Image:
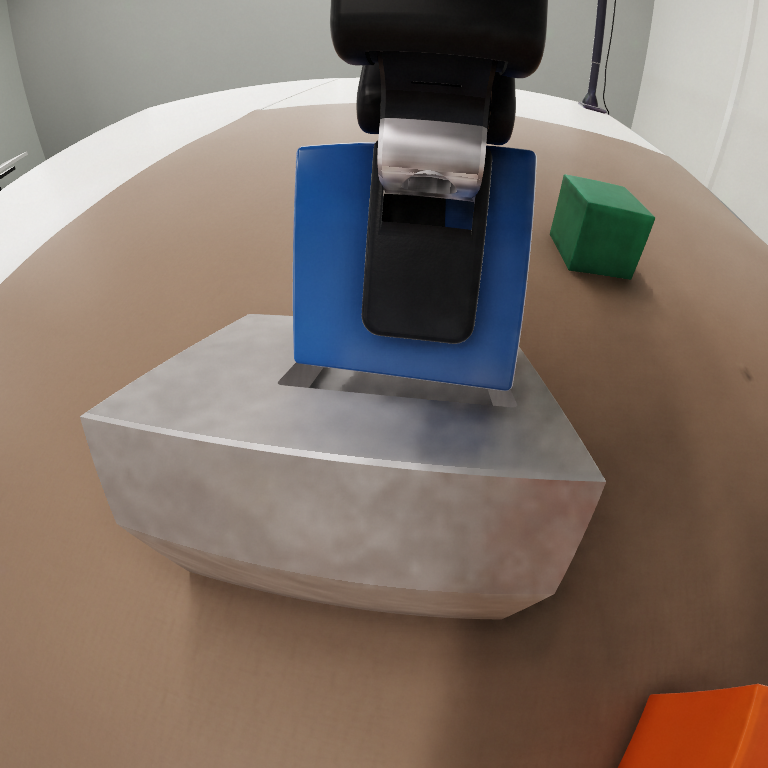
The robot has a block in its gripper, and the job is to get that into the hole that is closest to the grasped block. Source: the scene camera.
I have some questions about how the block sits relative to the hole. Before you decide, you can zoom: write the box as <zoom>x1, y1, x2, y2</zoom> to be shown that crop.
<zoom>130, 190, 580, 640</zoom>
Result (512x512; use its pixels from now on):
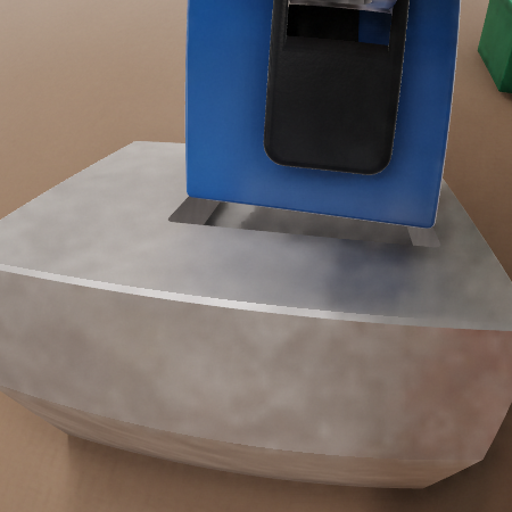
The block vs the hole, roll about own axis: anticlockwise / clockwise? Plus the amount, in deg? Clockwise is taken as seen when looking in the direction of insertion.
clockwise, 8 degrees
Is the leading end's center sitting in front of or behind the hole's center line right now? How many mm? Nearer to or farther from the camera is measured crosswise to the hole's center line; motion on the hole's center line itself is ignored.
in front, 1 mm
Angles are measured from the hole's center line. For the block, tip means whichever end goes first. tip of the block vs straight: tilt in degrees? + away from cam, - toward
-2°
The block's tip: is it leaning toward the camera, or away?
toward
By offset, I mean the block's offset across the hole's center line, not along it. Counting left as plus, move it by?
3 mm
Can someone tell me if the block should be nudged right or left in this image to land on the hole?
It should be nudged left.
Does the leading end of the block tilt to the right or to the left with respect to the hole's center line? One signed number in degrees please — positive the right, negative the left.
1
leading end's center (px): [325, 180]
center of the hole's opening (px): [311, 189]
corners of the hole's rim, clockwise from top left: [228, 154], [405, 169], [442, 247], [165, 221]
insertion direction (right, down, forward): [-0.06, 0.92, 0.39]
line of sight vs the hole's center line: 71 degrees
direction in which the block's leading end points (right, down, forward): [-0.05, 0.93, 0.36]
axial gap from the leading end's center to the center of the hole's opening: 3 mm
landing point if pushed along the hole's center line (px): [324, 191]
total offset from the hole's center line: 3 mm
